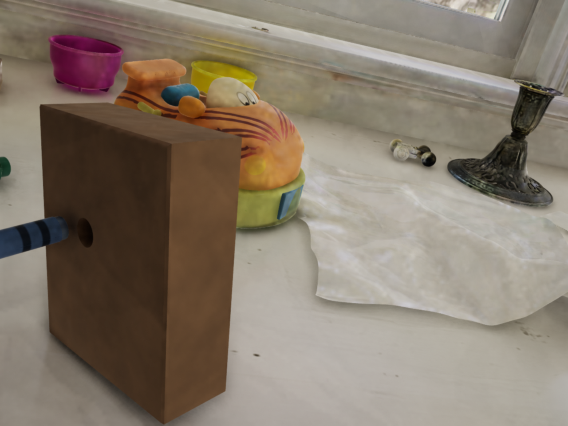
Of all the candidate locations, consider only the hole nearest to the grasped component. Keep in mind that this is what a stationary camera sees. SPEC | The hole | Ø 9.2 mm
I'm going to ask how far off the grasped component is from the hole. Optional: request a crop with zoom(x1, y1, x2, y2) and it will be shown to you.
zoom(0, 150, 160, 310)
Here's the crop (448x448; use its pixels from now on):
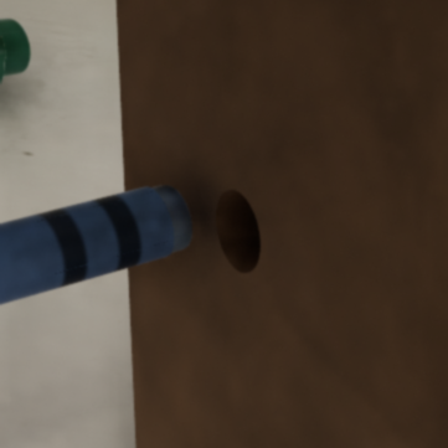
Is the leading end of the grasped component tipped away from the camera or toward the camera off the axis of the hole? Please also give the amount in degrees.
Toward, 1°
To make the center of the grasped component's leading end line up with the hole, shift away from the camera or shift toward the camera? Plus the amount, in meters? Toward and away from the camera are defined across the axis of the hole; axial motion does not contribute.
Toward, 0.0071 m
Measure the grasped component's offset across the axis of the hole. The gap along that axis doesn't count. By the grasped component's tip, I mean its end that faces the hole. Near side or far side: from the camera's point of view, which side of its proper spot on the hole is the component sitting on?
Far side
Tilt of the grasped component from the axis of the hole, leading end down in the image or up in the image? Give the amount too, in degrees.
Up, 4°
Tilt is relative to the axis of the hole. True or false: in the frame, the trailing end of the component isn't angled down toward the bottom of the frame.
False
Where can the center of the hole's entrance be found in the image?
(237, 231)
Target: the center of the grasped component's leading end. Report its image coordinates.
(177, 216)
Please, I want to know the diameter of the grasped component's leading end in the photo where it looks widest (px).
68 px
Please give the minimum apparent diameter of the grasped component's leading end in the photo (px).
30 px
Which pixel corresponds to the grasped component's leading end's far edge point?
(162, 219)
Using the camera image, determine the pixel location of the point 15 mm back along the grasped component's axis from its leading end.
(39, 253)
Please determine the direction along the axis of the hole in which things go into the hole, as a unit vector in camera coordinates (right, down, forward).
[0.66, -0.17, 0.73]
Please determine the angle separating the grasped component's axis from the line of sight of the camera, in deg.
65°
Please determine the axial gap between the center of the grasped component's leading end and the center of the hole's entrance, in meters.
0.0028 m
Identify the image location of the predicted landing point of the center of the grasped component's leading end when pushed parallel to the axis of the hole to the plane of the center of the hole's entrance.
(201, 211)
